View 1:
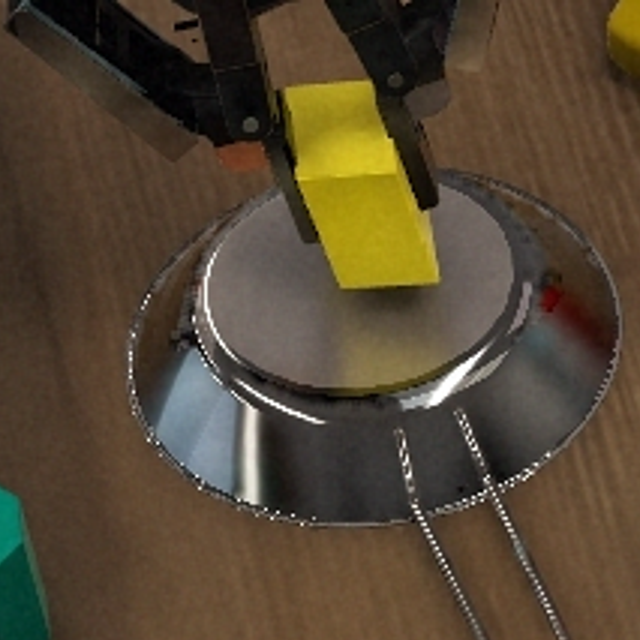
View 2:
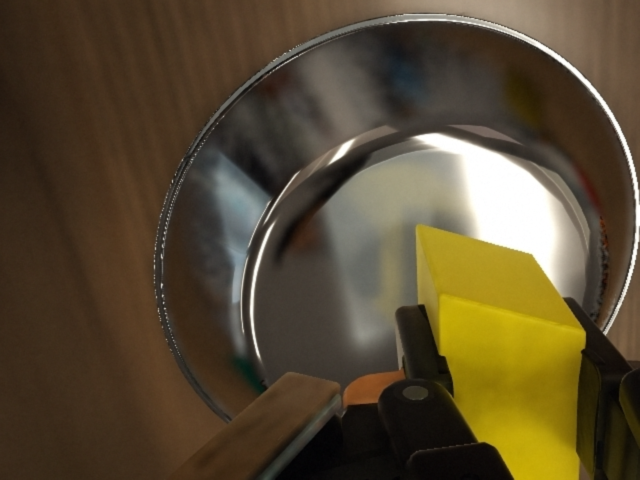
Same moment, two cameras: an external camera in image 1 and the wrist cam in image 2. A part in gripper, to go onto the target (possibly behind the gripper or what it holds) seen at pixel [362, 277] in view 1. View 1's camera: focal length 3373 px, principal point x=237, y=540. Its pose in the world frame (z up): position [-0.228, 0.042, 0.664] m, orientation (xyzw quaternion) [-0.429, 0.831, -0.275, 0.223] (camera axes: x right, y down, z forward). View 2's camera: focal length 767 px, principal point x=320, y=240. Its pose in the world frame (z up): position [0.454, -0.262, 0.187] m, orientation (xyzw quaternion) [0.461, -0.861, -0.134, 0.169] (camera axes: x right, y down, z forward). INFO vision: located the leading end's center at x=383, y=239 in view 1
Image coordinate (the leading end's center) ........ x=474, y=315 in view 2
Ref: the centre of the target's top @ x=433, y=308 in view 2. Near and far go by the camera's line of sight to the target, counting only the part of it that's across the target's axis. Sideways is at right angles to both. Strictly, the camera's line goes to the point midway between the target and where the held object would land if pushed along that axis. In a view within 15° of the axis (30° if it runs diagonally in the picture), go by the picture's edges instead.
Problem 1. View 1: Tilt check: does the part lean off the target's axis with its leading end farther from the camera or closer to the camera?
closer
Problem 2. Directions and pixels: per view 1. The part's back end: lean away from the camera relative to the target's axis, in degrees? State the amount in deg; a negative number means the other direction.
4
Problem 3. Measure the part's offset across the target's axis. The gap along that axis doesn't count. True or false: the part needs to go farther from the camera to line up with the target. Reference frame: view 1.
False
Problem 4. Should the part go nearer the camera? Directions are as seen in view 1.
Yes
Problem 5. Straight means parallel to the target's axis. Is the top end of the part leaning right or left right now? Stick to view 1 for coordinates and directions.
Left
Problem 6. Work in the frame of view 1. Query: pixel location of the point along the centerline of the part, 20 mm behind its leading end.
x=362, y=185
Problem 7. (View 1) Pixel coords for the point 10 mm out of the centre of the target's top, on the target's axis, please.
x=358, y=250
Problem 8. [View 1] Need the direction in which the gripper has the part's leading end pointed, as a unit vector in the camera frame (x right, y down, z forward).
[0.31, 0.66, 0.68]
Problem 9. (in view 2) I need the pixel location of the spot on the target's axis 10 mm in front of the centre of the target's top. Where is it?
x=445, y=328
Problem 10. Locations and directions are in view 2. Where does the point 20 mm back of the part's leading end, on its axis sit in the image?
x=490, y=356
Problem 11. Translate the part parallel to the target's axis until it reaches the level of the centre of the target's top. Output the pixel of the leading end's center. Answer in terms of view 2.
x=460, y=296
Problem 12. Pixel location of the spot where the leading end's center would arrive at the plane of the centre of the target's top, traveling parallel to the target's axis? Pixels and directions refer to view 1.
x=387, y=267
